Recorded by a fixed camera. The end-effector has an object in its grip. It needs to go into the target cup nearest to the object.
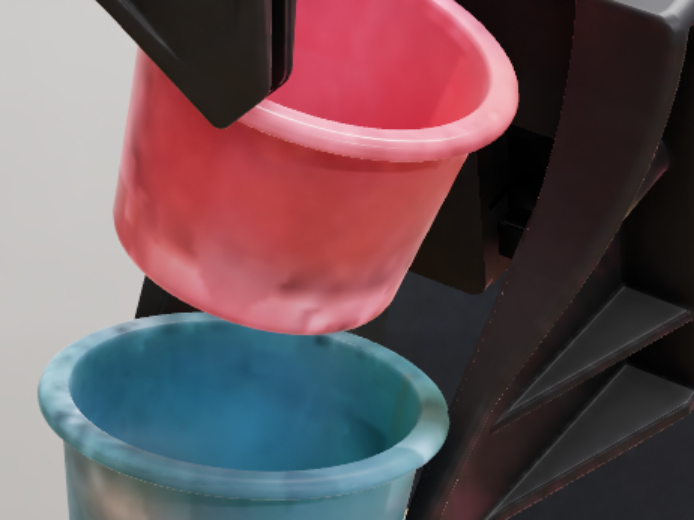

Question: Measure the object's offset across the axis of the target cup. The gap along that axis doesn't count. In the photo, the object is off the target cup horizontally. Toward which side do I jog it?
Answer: The right side
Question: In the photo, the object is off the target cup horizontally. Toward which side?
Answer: The left side
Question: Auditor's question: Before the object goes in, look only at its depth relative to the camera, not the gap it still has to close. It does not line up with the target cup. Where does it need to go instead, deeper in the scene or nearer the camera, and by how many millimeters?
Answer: Deeper in the scene, 2.8 mm
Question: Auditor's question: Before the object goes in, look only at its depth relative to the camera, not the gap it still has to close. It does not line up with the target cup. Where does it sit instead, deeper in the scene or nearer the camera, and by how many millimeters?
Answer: Nearer the camera, 2.8 mm
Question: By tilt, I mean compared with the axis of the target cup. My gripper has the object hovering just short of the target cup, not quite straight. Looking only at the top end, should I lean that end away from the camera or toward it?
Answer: Away from the camera.
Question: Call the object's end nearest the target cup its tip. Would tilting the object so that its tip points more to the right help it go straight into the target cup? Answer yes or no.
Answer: yes
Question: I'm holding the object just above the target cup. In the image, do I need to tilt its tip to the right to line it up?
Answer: Yes
